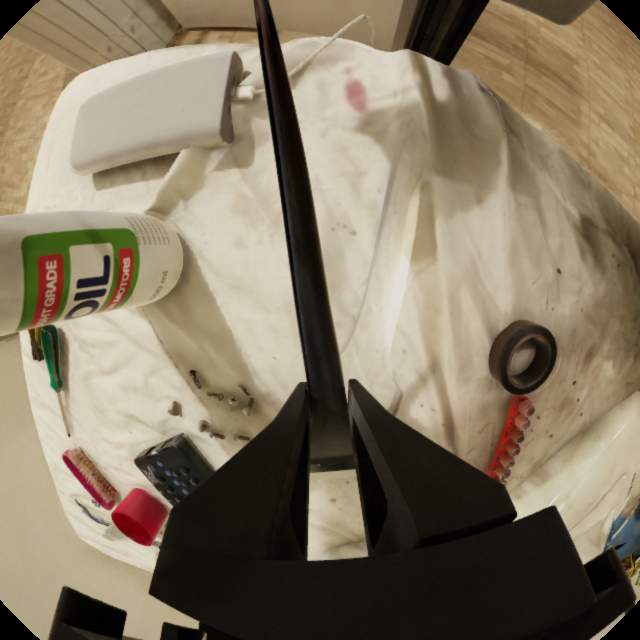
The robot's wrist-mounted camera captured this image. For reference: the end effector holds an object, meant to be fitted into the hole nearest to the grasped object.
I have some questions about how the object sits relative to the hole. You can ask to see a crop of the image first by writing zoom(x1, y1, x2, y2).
zoom(220, 300, 430, 510)
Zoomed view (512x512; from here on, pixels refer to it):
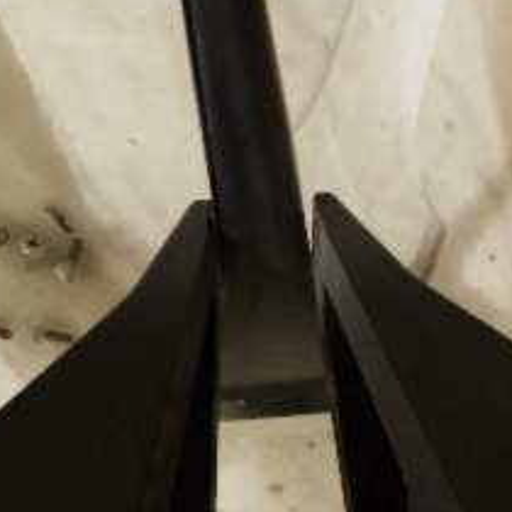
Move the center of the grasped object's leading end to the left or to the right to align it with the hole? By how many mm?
Right, 7.4 mm
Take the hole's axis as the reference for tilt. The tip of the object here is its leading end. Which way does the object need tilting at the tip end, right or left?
Right
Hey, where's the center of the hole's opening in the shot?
(320, 389)
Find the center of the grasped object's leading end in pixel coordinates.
(292, 394)
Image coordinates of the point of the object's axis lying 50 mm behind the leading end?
(280, 331)
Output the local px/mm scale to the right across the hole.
3.7
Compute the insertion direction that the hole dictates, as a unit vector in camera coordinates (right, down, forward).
[0.18, 0.67, 0.72]
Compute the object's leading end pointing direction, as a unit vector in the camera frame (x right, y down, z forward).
[0.11, 0.68, 0.72]
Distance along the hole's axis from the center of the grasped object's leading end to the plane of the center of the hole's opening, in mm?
Hard to tell at this size: about 0 to 15 mm. A closer look would settle it.
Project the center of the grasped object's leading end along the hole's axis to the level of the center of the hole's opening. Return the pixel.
(293, 396)
